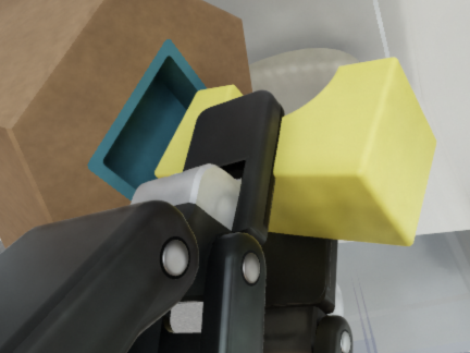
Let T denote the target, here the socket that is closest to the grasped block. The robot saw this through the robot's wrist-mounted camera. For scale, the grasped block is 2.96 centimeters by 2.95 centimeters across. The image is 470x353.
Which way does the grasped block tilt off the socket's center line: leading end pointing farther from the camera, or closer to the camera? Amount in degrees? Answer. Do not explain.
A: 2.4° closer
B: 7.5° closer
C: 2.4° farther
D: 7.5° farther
D
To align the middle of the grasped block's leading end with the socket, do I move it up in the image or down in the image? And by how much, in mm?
up, 3 mm
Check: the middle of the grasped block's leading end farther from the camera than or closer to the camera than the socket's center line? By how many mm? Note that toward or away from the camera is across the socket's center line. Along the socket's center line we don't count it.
farther, 9 mm
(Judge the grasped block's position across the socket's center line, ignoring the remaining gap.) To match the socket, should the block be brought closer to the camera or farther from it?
Closer
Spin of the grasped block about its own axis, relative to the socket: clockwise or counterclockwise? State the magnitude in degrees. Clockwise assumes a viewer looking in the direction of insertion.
clockwise, 2.8°
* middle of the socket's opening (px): (172,142)
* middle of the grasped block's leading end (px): (207,160)
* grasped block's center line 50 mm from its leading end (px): (362,155)
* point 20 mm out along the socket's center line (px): (227,154)
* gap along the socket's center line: 7 mm
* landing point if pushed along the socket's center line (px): (190,156)
